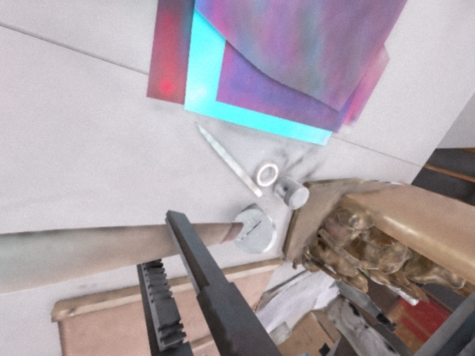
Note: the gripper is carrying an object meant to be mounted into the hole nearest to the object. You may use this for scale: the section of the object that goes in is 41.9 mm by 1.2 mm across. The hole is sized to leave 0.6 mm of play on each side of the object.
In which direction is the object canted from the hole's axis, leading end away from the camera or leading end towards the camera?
towards
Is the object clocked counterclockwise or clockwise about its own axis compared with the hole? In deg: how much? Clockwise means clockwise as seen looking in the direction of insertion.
counterclockwise, 8°
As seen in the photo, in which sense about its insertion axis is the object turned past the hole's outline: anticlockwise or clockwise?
anticlockwise
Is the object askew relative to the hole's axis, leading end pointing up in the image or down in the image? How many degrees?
up, 9°
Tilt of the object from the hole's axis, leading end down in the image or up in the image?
up
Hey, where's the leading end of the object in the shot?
(249, 229)
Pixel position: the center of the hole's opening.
(251, 230)
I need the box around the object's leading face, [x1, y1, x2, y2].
[241, 218, 258, 240]
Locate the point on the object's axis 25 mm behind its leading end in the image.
(243, 230)
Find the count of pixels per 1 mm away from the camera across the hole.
0.6
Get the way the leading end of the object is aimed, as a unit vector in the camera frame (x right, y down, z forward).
[0.42, 0.22, 0.88]
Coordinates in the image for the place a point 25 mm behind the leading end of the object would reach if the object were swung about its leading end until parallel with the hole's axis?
(244, 227)
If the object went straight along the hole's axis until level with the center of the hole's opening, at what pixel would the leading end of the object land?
(253, 230)
